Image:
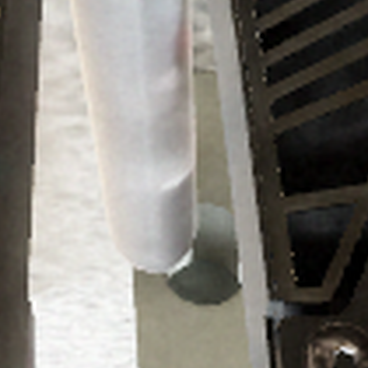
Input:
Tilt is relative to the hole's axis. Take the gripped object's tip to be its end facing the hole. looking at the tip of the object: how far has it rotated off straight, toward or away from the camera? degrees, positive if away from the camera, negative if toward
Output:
-4.3°

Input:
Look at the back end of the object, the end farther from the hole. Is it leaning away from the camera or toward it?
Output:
Away

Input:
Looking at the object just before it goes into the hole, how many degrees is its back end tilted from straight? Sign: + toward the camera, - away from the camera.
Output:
-4.3°

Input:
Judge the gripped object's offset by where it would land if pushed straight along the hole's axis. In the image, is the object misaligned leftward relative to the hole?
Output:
Yes

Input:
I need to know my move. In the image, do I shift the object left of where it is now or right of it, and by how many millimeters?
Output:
Right of it, 8.8 mm
